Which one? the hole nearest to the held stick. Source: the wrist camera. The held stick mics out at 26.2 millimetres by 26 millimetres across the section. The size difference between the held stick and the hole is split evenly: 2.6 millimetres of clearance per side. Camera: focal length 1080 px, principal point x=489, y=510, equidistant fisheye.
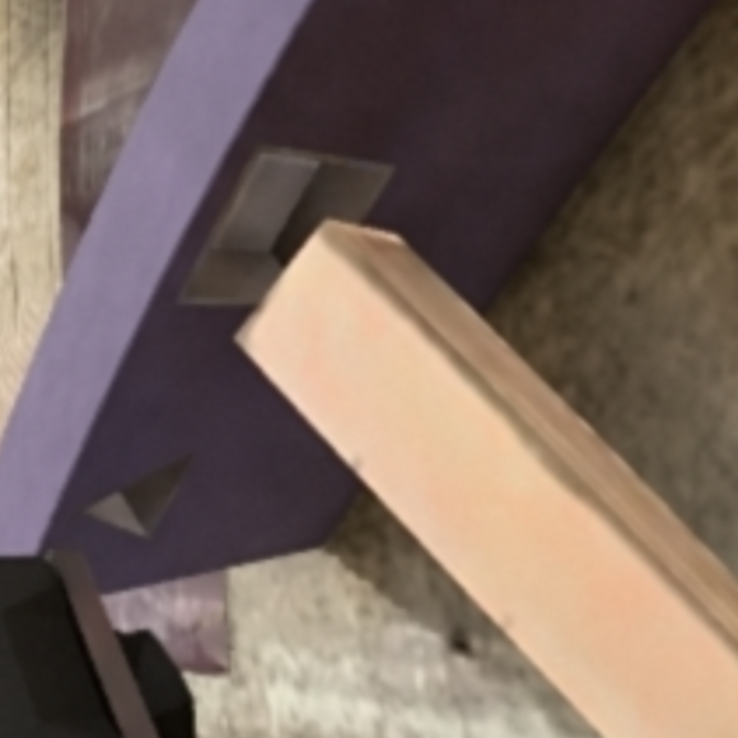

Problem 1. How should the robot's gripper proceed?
Swing the held stick's tail end 3° to the left and 10° nearer to the camera, pivoting on its leading end. Turn it 11° anticlockwise, as seen from its tail end. Then slide it straight in.
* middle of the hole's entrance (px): x=287, y=232
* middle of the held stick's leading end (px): x=317, y=283
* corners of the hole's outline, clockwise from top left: x=261, y=152, x=387, y=172, x=308, y=299, x=184, y=297
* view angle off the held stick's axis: 66°
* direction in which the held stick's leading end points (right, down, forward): [-0.68, -0.72, 0.16]

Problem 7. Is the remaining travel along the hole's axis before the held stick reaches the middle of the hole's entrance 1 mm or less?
no
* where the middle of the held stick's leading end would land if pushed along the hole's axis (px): x=279, y=238
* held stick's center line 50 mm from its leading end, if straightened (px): x=490, y=488
